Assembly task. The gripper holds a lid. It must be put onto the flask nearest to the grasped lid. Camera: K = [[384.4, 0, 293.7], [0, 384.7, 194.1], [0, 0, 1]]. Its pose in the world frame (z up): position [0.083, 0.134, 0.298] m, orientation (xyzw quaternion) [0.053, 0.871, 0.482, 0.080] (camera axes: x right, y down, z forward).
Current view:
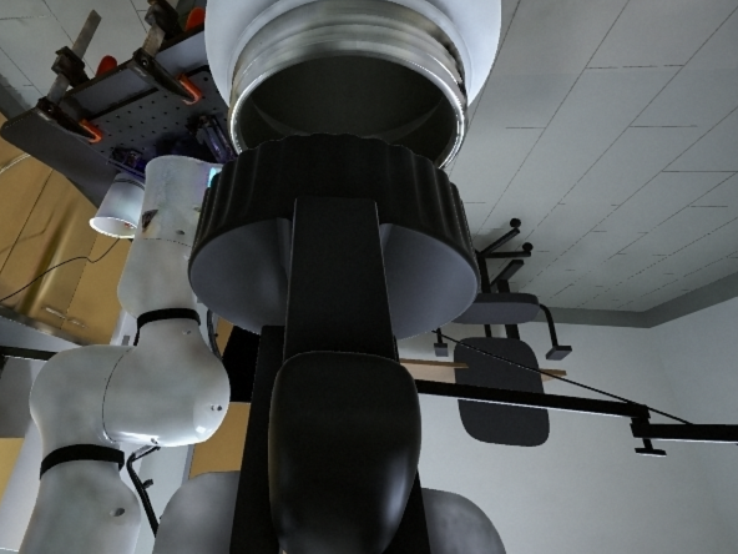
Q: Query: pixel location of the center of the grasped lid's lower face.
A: (328, 224)

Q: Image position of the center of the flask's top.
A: (342, 145)

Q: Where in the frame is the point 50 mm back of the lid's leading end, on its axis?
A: (321, 433)

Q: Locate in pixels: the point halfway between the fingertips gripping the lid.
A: (326, 353)

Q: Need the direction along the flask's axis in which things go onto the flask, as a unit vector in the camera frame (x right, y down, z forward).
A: [0.09, -0.85, 0.52]

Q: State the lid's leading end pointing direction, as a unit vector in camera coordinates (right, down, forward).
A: [0.09, -0.76, 0.64]

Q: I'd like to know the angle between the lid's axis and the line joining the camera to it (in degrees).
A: 54°

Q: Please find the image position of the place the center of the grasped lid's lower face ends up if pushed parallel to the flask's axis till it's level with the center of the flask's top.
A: (331, 173)

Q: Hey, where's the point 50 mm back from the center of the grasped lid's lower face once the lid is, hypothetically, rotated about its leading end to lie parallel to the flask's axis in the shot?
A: (319, 436)

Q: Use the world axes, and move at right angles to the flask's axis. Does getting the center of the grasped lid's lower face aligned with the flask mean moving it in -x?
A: Yes

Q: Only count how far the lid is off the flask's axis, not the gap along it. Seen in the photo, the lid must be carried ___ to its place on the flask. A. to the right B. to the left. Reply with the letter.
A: A

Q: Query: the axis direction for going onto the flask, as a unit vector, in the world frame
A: [0.00, 0.00, -1.00]

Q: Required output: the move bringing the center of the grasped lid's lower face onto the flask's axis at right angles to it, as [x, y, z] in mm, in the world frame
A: [-4.2, -13.0, 0.0]

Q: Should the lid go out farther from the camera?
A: No

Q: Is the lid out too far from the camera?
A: Yes

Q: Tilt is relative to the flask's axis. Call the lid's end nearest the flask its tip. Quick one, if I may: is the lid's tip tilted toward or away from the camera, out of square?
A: Away

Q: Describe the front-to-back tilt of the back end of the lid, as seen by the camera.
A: Leaning toward the camera

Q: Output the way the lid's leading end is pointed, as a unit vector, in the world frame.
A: [0.03, 0.14, -0.99]
